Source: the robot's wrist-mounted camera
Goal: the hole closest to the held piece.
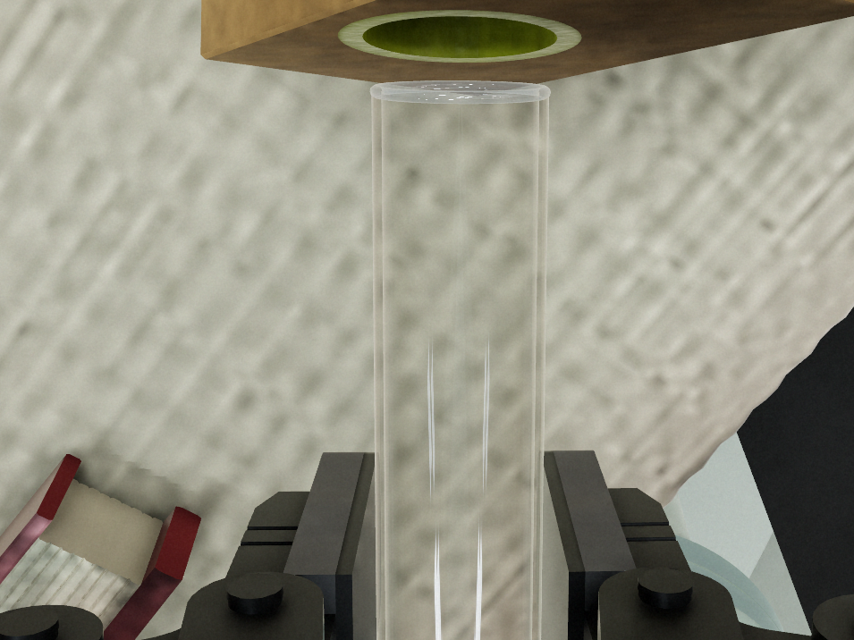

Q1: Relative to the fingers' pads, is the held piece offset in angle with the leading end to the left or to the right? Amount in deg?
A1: 0°
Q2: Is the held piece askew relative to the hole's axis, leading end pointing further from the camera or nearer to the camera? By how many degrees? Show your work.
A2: If it were straight, the held piece would be seen about 80° from end-on
It's seen about 93° from end-on
Its tail end leans 93 - 80 = 13° further from the camera, so its leading end points nearer to the camera
Answer: nearer, 13°
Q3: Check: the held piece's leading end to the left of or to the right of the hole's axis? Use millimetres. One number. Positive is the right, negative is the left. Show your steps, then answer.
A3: Leading end at (460,85), hole at (460,38)
Gap along the axis ≈ 4.4 mm
Pushed straight in, it lands at (460,46)
Its miss has a component of 0.6 px to the right
Scale that way ≈ 8.99 px/mm
Offset = 0.6 / 8.99 = 0.1 mm
Answer: 0.1
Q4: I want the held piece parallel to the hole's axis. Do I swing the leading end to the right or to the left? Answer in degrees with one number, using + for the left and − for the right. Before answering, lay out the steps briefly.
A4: Leading end at (460,85)
50 mm back along its center line: (459,505)
If it were straight, that would be at (458,535)
The difference has a component of 0.6 px to the right
At about 8.72 px/mm, that's 0.6 / 8.72 = 0.1 mm
Its tail end leans asin(0.1 / 50) = 0° that way
Answer: 0
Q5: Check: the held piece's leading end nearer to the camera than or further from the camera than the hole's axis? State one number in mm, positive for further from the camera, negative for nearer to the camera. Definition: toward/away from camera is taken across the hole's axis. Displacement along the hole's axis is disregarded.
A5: 4.3
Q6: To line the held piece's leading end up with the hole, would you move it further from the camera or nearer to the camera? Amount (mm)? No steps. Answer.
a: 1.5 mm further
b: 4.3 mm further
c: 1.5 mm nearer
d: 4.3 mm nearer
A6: d
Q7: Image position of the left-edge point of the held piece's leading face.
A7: (369,84)
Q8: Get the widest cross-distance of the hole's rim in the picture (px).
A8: 194 px
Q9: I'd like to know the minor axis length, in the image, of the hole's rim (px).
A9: 42 px
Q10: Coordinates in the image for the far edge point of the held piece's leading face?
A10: (460,80)
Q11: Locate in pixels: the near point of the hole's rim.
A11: (460,16)
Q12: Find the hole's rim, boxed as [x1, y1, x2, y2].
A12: [362, 16, 557, 58]
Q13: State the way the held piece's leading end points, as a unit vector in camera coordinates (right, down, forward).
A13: [0.01, -0.99, -0.17]
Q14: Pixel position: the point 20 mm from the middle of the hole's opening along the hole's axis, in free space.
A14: (459,220)
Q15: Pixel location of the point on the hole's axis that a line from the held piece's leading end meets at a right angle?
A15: (460,78)
